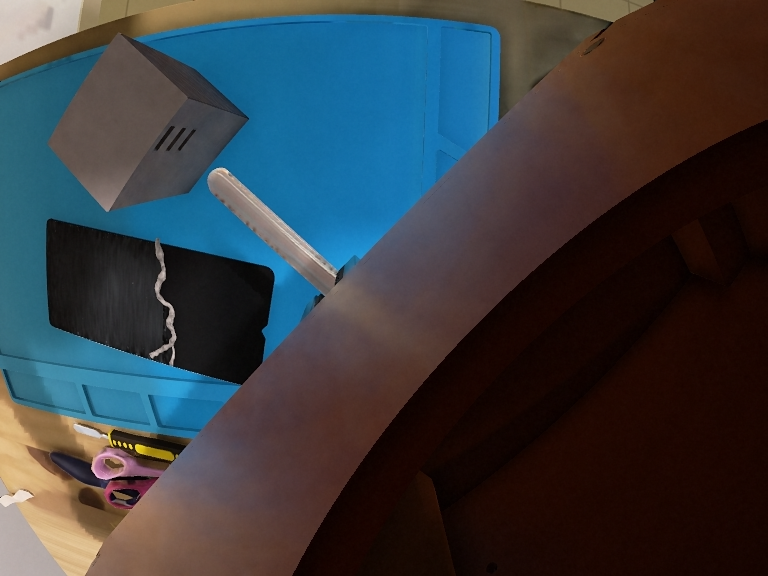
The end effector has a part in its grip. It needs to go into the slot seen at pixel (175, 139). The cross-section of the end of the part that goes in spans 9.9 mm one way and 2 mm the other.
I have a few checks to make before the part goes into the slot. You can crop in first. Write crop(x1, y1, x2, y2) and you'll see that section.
crop(110, 80, 290, 260)
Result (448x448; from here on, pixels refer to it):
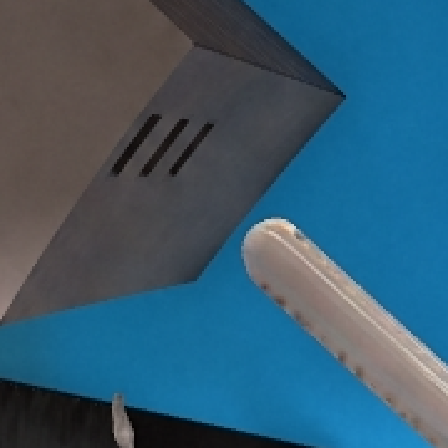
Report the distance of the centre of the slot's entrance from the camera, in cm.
16.3 cm
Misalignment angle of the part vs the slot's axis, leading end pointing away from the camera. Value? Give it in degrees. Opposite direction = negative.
0
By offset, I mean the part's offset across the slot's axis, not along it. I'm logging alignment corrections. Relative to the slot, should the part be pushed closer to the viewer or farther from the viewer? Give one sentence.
It should be pushed farther from the viewer.
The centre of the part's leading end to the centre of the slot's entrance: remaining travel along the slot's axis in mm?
22.6 mm
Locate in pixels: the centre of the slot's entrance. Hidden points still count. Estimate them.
(163, 148)
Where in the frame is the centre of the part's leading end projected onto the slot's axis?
(259, 240)
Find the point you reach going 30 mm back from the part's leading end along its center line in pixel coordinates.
(399, 366)
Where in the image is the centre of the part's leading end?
(251, 229)
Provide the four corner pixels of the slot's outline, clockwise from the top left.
(180, 118), (190, 120), (147, 176), (137, 176)
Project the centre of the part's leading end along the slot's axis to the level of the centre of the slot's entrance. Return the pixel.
(151, 133)
